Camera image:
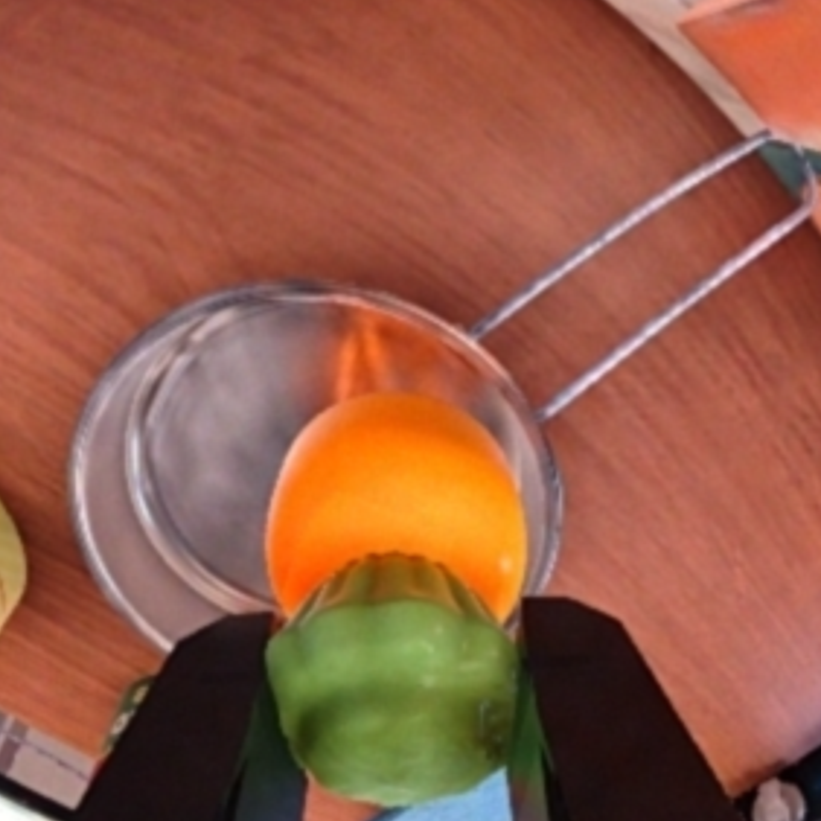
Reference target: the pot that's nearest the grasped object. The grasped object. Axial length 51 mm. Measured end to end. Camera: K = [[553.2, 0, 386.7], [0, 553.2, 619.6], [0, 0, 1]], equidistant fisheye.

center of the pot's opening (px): (303, 544)
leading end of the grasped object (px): (397, 493)
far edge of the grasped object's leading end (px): (381, 578)
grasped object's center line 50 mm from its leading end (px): (392, 768)
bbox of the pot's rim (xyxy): [78, 297, 548, 700]
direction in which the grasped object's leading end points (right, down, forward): [0.02, -0.72, 0.69]
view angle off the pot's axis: 35.0°
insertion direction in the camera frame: [0.01, -0.67, 0.74]
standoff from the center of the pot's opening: 0.0058 m
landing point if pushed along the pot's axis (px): (397, 477)
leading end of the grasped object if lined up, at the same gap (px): (299, 561)
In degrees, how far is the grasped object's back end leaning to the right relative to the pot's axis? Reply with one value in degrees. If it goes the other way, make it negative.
-0.2
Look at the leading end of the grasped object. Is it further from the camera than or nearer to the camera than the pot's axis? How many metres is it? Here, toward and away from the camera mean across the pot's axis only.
nearer, 0.0164 m
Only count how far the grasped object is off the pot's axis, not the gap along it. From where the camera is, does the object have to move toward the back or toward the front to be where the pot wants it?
back
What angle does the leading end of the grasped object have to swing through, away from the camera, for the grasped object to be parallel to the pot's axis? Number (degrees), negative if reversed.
4.6
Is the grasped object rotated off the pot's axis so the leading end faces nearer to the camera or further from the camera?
nearer
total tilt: 4.6°
